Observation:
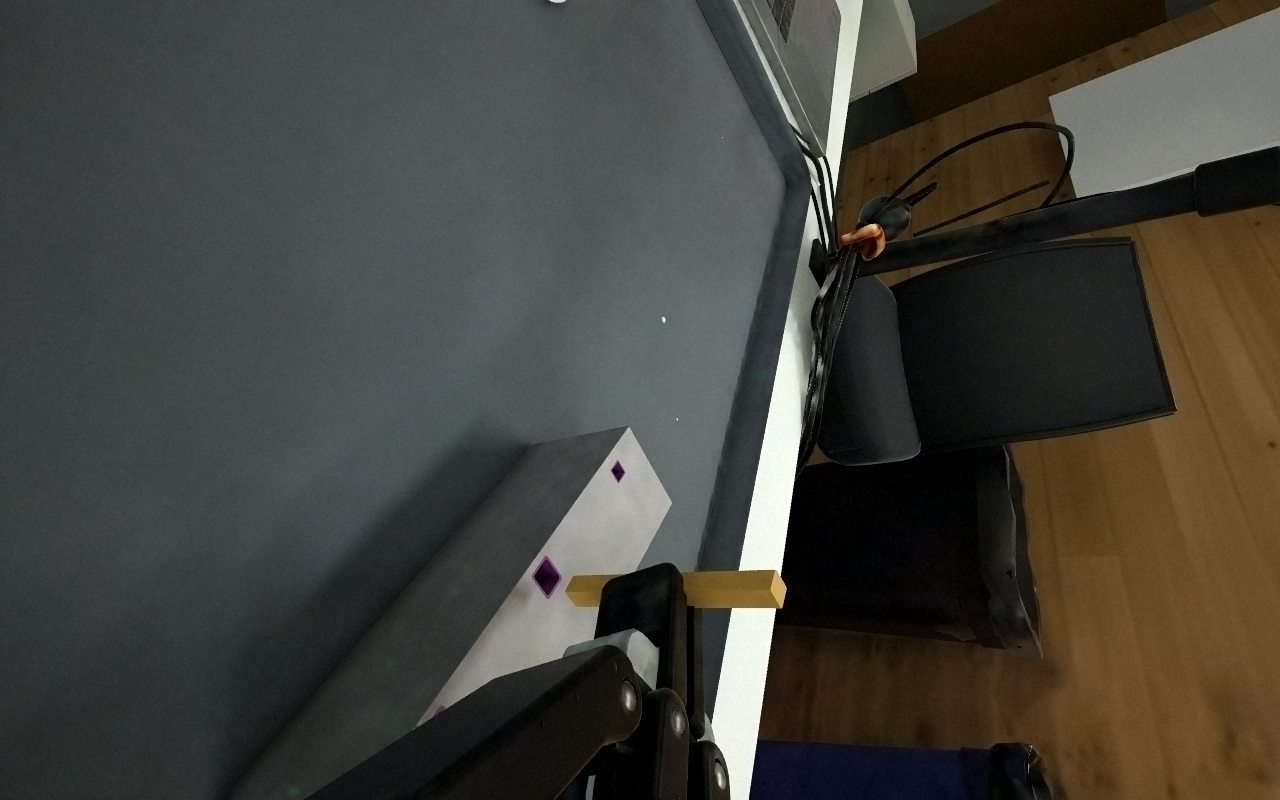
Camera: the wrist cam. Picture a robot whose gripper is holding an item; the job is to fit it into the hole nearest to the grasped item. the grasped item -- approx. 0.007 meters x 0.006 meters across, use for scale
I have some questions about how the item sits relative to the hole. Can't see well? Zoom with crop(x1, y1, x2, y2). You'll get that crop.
crop(480, 510, 610, 640)
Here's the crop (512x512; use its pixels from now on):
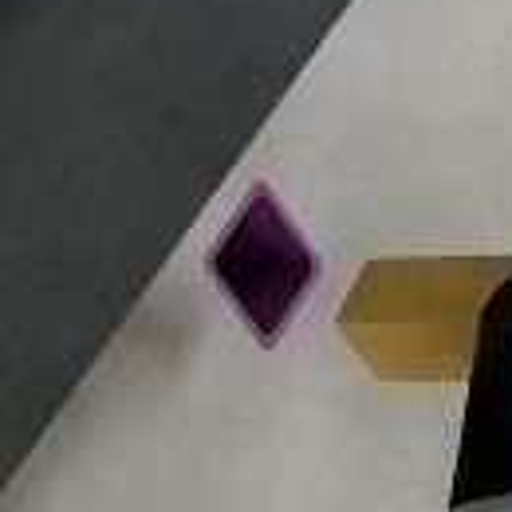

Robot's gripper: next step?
Twist the item 5° clockwise, as seen from its back end. Shift the item 4.1 mm up in the image and 1.6 mm away from the camera. Then slide it straight in.

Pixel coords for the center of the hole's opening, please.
[264, 264]

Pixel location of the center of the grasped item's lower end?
[376, 319]

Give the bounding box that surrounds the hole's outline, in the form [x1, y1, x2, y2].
[210, 188, 315, 341]

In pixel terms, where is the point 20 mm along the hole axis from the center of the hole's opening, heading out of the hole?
[462, 260]

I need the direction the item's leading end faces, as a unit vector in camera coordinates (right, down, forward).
[-0.80, 0.18, 0.57]

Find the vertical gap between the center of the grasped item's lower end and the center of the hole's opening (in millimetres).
13.1 mm

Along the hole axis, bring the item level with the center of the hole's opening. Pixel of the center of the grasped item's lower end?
[248, 320]
